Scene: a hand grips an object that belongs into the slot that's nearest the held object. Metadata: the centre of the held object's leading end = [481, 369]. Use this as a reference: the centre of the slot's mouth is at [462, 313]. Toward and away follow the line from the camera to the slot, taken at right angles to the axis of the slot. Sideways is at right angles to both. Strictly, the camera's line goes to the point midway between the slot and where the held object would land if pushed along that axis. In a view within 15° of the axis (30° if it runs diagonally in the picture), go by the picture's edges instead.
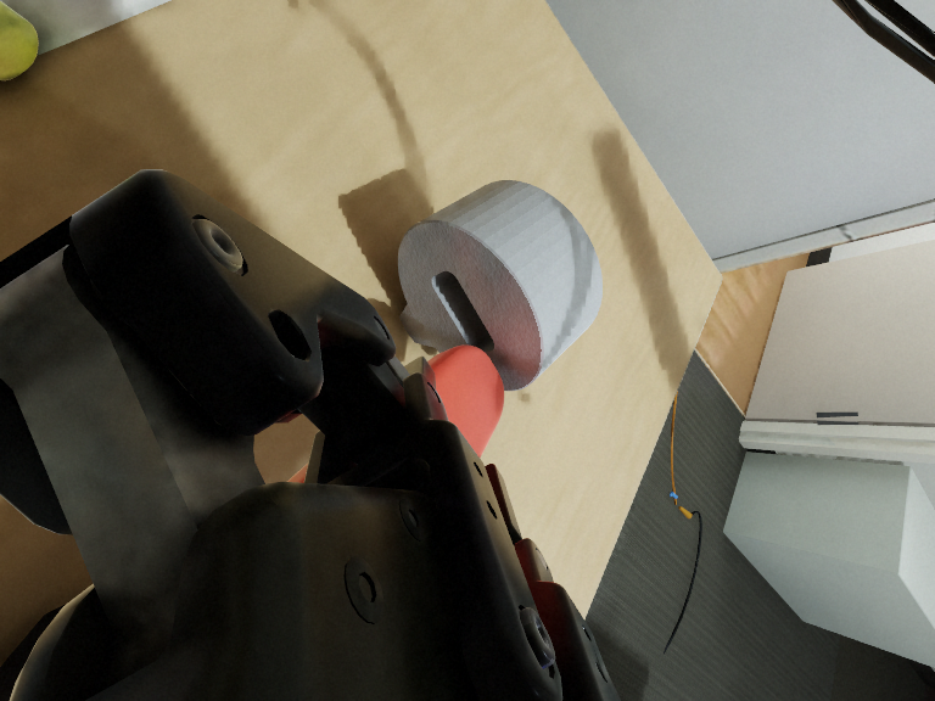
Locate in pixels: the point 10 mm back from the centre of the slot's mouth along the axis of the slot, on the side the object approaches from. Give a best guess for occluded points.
[446, 326]
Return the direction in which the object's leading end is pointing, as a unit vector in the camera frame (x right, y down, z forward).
[0.42, -0.46, 0.78]
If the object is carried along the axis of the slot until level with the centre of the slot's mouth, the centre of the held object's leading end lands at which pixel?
[492, 359]
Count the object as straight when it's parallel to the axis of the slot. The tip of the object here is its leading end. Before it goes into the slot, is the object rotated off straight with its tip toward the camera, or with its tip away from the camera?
It's rotated with its tip away from the camera.
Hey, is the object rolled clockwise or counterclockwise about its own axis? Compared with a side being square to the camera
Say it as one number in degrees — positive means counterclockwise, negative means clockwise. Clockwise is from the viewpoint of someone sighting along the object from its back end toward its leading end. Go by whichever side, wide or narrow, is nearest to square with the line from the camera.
-26
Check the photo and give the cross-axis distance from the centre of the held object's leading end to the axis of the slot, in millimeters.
23.4 mm
